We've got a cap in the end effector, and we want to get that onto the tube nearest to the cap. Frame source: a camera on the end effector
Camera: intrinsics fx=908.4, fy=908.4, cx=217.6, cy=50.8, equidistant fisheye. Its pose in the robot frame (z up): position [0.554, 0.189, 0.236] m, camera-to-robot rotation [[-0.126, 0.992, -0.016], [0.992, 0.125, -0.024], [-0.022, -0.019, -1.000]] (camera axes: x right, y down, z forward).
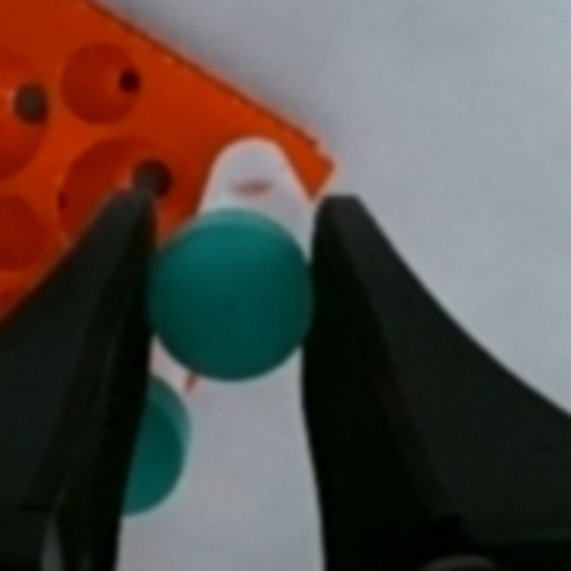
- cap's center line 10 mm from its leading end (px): (230, 304)
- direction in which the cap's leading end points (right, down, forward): [0.01, 0.04, 1.00]
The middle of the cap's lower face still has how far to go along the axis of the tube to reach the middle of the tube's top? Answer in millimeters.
Unclear from nearly end-on: roughly 0 to 11 mm. A look from the side would help.
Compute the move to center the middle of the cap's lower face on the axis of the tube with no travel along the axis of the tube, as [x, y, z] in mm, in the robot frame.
[-6.8, 2.6, 0.0]
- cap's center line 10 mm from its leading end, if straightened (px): (230, 306)
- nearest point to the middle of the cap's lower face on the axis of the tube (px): (257, 239)
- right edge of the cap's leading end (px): (311, 286)
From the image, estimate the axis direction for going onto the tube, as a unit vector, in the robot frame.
[0.00, 0.00, -1.00]
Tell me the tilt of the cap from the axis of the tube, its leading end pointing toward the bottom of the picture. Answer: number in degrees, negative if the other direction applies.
1
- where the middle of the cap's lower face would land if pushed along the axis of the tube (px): (230, 286)
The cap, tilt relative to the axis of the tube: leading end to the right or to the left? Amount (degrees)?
1° left
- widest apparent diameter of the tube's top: 128 px
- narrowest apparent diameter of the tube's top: 124 px
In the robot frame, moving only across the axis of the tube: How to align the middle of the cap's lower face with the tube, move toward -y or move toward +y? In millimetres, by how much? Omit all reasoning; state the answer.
2.6 mm +y
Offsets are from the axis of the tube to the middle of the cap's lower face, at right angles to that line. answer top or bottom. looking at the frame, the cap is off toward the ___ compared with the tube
bottom
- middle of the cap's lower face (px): (230, 286)
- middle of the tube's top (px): (257, 239)
